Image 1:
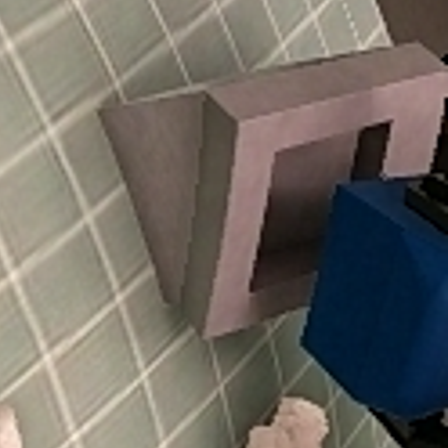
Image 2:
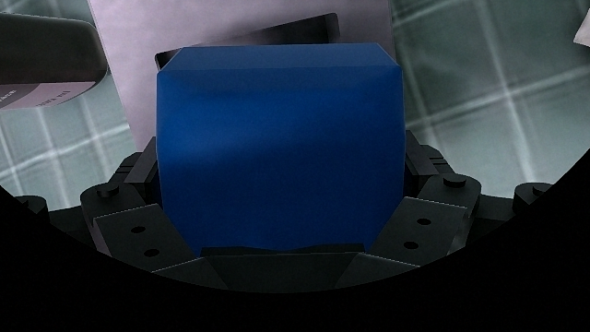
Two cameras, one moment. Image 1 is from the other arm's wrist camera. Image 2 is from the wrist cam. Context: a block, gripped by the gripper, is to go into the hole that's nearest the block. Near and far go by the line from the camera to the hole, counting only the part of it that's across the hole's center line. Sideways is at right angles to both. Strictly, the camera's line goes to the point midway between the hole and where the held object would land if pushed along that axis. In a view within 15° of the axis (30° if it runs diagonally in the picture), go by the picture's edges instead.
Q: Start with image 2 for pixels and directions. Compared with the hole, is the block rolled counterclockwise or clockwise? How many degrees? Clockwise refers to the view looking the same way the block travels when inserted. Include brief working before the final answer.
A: Across its leading end, its midline runs from (188, 142) to (376, 137)
Matched to the hole, that would run from (191, 156) to (375, 122)
So it's rolled about 10° clockwise
Answer: Clockwise, 10 degrees

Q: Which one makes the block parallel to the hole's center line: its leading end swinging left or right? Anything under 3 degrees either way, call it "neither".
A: Left

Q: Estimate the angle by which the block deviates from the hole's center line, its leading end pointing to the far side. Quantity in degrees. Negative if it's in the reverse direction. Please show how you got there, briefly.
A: Leading end at (282, 139)
50 mm back along its center line: (283, 205)
If it were straight, that would be at (324, 207)
The difference has a component of 20.9 px to the near side
At about 3.37 px/mm, that's 20.9 / 3.37 = 6.2 mm
Its back end leans asin(6.2 / 50) = 7° that way, so its leading end points to the far side
Answer: 7

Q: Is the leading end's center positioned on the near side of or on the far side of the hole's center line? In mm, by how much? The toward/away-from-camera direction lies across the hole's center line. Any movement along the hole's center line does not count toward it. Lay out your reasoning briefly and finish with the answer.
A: Image 2: leading end at (282, 139), hole at (266, 119)
Image 1: leading end at (369, 259), hole at (322, 209)
Let g be the gap along the axis, d the offset away from image 2's camera, and s the offset to the right in image 2
s ≈ 1.4 mm
In image 2 it looks 8.6 mm out along the axis: 0.36 g + 0.93 d - 0.01 s = 8.6
In image 1 it looks 27.1 mm out along the axis: 0.83 g - 0.26 d + 0.48 s = 27.1
Solving: g = 31.0 mm, d = -2.7 mm
Answer: Near side, 2.7 mm
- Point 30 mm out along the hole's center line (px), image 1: (364, 258)
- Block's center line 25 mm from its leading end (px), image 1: (411, 293)
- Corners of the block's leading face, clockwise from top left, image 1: (335, 184), (431, 173), (394, 322), (299, 346)
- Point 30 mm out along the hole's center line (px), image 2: (282, 147)
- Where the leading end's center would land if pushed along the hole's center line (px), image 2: (265, 112)
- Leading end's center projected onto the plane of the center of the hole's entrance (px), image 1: (327, 208)

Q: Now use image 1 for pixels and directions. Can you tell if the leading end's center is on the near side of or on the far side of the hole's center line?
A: Far side
